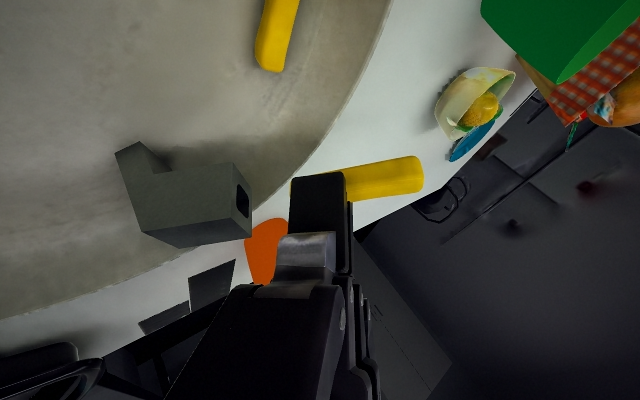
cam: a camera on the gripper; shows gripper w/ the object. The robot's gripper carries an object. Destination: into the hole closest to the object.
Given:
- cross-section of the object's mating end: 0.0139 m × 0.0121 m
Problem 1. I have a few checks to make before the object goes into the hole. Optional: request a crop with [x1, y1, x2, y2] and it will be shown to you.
[190, 80, 440, 330]
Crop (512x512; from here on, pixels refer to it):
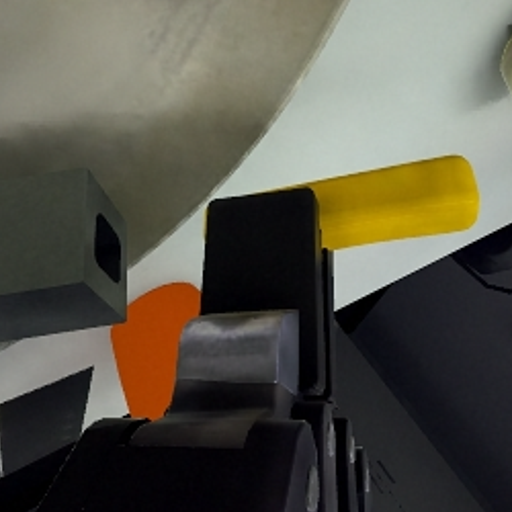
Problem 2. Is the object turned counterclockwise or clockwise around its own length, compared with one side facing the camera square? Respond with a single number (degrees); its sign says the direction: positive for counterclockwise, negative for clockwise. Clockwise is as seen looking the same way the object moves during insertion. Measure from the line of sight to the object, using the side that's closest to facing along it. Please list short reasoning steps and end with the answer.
Across its leading end, its midline runs from [208, 257] to [209, 215]
Square to the camera, that would run from [213, 259] to [205, 212]
So it's rolled about 30° clockwise
=> -30
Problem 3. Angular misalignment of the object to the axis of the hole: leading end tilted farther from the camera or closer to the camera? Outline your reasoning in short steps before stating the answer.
If it were straight, the object would be seen about 82° from end-on
It's seen about 70° from end-on
Its back end leans 82 - 70 = 12° closer to the camera, so its leading end points farther from the camera
=> farther
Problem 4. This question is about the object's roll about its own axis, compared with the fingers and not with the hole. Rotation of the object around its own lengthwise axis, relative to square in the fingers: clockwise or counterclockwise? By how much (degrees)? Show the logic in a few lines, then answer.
Across its leading end, its midline runs from [208, 257] to [209, 215]
Square in the fingers, that would run from [209, 257] to [209, 214]
So it's rolled about 1° clockwise
=> 1 degree clockwise
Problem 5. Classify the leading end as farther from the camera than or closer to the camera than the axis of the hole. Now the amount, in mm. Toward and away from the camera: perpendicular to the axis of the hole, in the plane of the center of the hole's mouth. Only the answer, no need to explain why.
0.1 mm farther
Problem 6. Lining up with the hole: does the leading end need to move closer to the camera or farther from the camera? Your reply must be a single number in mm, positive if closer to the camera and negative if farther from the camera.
0.1
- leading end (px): [209, 235]
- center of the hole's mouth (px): [108, 249]
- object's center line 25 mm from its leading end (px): [324, 216]
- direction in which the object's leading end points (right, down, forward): [-0.96, 0.15, 0.24]
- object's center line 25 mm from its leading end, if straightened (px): [325, 217]
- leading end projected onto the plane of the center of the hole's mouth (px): [109, 252]
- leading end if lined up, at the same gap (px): [208, 233]
